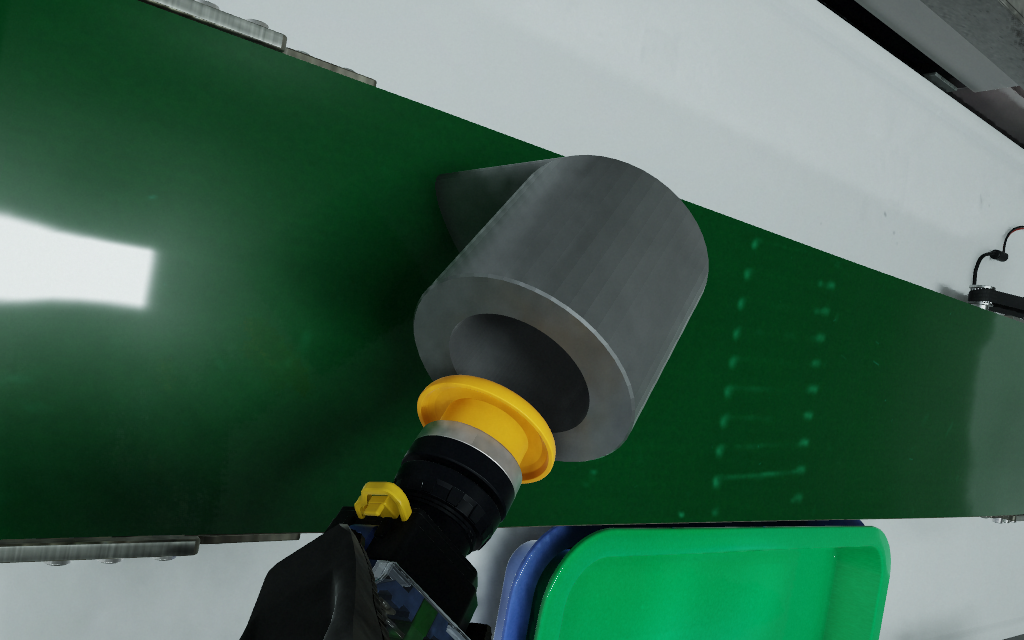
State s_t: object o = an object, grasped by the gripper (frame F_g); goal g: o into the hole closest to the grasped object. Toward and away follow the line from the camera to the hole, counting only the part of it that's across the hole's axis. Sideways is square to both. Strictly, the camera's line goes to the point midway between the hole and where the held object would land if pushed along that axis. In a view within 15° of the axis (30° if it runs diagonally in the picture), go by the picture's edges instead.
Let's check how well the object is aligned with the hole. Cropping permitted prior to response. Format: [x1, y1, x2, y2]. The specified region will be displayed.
[320, 220, 740, 640]
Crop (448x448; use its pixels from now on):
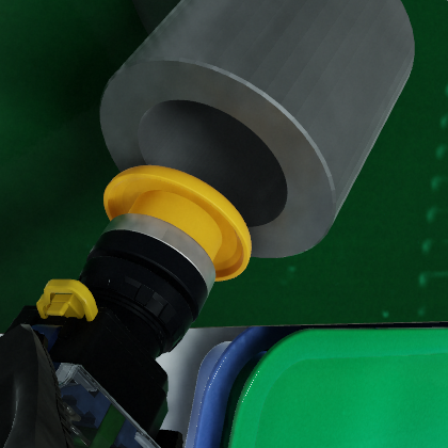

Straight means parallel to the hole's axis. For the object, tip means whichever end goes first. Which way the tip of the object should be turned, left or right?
It should be turned to the right.

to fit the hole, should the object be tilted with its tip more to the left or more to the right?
right

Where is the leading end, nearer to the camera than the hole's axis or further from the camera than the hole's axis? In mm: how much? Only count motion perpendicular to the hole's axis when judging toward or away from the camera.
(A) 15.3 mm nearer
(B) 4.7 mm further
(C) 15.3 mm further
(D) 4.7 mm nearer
C

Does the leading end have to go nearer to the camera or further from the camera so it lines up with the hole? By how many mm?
Nearer, 15.3 mm
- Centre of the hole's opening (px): (210, 166)
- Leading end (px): (183, 212)
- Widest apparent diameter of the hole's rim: 168 px
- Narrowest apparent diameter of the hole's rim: 100 px
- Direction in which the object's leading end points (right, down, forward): [0.39, -0.67, 0.63]
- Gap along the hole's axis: 4.6 mm
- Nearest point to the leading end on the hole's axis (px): (200, 179)
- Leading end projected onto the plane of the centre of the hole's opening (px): (192, 199)
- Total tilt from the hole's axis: 5.1°
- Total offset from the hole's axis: 15.3 mm
